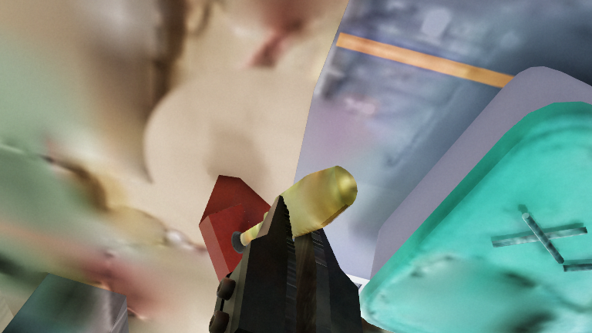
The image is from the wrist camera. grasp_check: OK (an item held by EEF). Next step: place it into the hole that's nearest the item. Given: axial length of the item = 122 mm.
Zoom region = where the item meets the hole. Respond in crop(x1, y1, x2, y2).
crop(180, 190, 280, 290)
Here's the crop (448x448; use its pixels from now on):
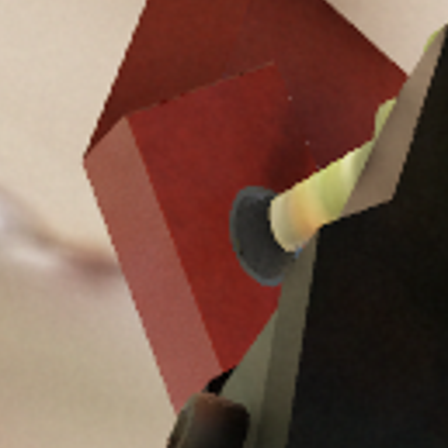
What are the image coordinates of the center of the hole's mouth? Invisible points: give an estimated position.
[265, 234]
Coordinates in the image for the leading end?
[284, 224]
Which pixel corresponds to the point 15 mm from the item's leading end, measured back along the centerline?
[315, 209]
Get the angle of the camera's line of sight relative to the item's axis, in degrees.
14
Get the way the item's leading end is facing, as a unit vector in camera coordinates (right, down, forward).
[-0.34, 0.27, 0.90]
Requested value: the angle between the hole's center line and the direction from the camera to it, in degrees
12
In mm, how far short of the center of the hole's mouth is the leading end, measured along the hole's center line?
Unclear from nearly end-on: about 0 to 11 mm. A look from the side would settle it.
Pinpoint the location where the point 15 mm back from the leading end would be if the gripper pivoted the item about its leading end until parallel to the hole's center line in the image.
[314, 211]
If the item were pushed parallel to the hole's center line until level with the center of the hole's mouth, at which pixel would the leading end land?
[282, 225]
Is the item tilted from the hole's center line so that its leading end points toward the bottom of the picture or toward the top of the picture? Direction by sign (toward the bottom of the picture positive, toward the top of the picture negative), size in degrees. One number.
1
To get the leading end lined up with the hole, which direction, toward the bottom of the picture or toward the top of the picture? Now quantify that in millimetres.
1.1 mm down
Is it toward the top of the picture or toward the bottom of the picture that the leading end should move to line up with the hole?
down
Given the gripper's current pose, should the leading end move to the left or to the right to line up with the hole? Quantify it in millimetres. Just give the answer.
1.9 mm left
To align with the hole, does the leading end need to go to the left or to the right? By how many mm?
1.9 mm left
